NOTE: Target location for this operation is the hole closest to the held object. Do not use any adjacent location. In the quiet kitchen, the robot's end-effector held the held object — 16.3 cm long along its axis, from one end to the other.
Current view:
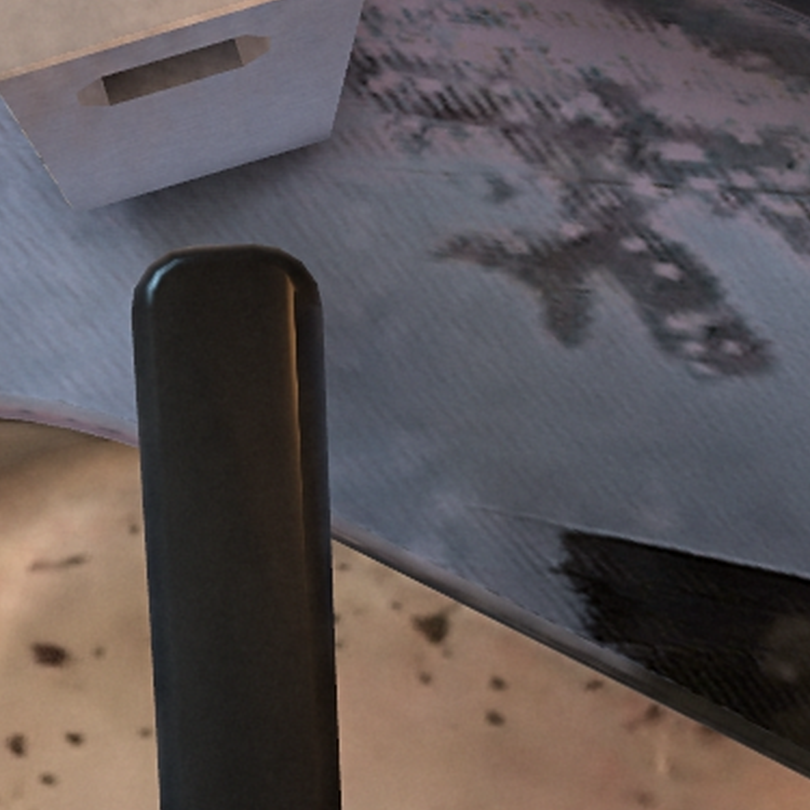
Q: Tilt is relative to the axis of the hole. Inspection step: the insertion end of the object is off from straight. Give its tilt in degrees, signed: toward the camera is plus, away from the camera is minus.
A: -4.1°
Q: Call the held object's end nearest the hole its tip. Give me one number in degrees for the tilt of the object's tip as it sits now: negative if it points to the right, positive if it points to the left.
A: -13.9°
